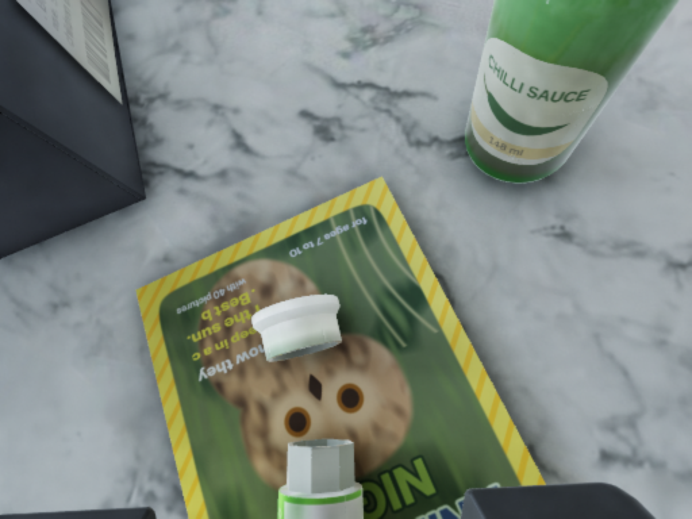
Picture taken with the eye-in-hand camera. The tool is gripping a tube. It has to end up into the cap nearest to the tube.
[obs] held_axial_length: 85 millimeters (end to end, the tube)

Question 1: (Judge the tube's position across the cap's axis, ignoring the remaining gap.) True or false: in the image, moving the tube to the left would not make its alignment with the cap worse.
False
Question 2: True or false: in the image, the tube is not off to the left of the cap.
False
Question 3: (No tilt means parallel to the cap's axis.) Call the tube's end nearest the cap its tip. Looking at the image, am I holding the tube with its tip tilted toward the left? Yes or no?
No
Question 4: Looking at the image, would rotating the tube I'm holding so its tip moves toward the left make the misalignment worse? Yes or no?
No
